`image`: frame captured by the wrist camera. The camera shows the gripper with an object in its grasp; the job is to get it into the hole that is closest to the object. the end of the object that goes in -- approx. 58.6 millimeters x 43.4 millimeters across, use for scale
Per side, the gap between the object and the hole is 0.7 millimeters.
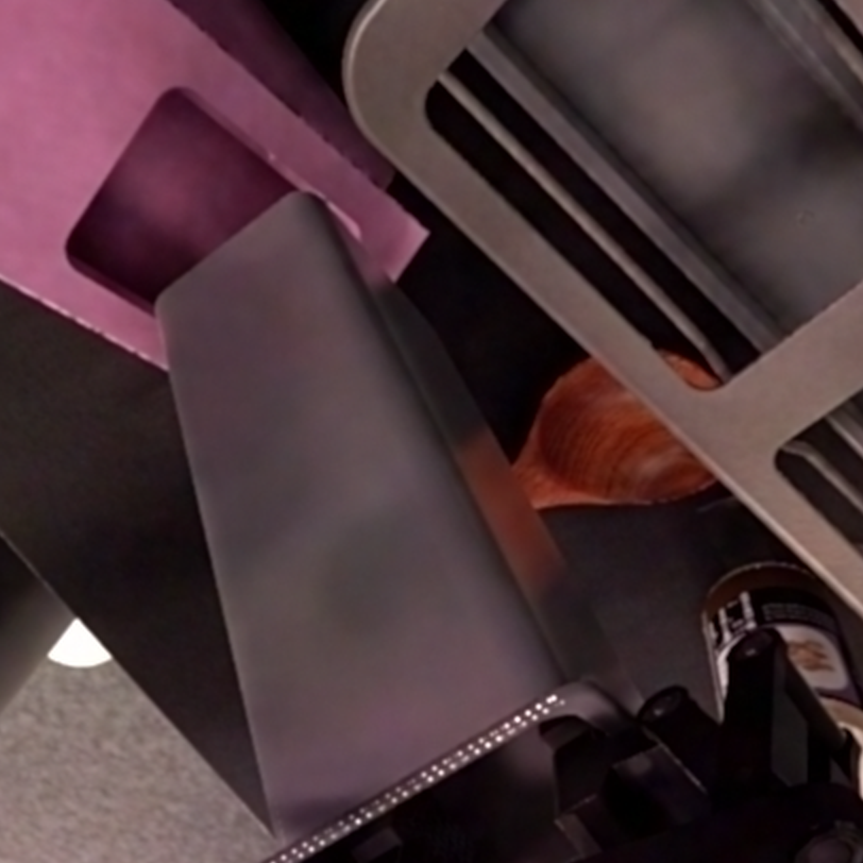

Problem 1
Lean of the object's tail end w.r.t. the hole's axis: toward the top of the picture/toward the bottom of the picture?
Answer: down
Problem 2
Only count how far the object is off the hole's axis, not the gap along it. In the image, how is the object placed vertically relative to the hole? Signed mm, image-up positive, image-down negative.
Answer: -15.1 mm
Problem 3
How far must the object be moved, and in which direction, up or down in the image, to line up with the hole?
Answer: 15.1 mm up
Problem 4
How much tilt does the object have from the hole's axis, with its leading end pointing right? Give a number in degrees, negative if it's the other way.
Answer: 11
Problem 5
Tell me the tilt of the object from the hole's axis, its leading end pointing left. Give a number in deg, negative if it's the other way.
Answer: -11
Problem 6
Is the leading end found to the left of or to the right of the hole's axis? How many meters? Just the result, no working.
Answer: right, 0.0108 m
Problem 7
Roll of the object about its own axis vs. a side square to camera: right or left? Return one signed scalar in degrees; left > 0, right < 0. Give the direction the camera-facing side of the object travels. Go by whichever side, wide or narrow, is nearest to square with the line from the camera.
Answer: 19
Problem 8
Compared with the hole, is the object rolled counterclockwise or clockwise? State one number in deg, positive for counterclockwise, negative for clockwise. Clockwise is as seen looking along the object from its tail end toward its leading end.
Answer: -9
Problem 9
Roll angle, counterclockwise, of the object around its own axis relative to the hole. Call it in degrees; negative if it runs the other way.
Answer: -9
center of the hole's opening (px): [225, 245]
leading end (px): [304, 323]
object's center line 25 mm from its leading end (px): [334, 396]
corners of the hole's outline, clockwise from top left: [173, 73], [370, 235], [267, 385], [52, 258]
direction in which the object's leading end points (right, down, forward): [-0.32, -0.71, 0.63]
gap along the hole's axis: 0.0165 m
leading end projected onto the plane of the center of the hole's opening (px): [274, 299]
